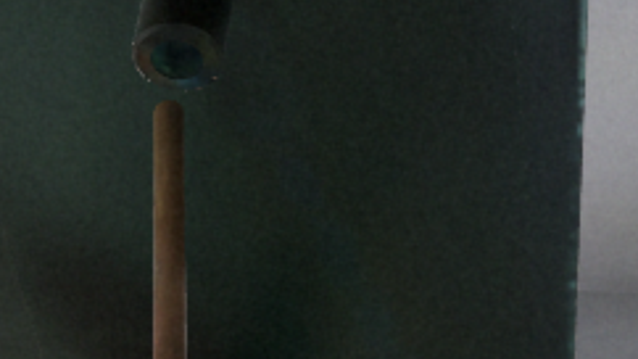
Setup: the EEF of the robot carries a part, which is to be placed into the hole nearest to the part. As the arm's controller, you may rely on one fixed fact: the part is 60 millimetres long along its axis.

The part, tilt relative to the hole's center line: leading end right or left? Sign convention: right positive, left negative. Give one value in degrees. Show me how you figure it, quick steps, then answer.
Leading end at [169, 108]
20 mm back along its center line: [169, 300]
If it were straight, that would be at [136, 290]
The difference has a component of 34.5 px right
At about 13.01 px/mm, that's 34.5 / 13.01 = 2.7 mm
Its rear end leans asin(2.7 / 20) = 8° that way, so its leading end points left
Answer: -8
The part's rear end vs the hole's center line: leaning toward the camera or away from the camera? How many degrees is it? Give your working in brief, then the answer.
Leading end at [169, 108]
20 mm back along its center line: [169, 300]
If it were straight, that would be at [136, 290]
The difference has a component of 6.0 px away from the camera
At about 8.4 px/mm, that's 6.0 / 8.4 = 0.7 mm
Its rear end leans asin(0.7 / 20) = 2° that way, so its leading end points toward the camera
Answer: 2° away
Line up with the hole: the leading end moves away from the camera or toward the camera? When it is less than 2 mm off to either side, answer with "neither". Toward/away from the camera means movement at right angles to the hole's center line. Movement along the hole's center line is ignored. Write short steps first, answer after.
Leading end at [169, 108], hole at [176, 60]
Gap along the axis ≈ 6.1 mm
Pushed straight in, it lands at [177, 59]
Its miss has a component of 1.1 px toward the camera
Scale that way ≈ 8.45 px/mm
Offset = 1.1 / 8.45 = 0.1 mm
Answer: neither
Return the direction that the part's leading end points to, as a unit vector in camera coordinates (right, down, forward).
[0.00, -0.73, 0.69]
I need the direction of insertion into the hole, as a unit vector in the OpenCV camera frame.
[0.13, -0.68, 0.72]
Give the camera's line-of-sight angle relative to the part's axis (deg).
47
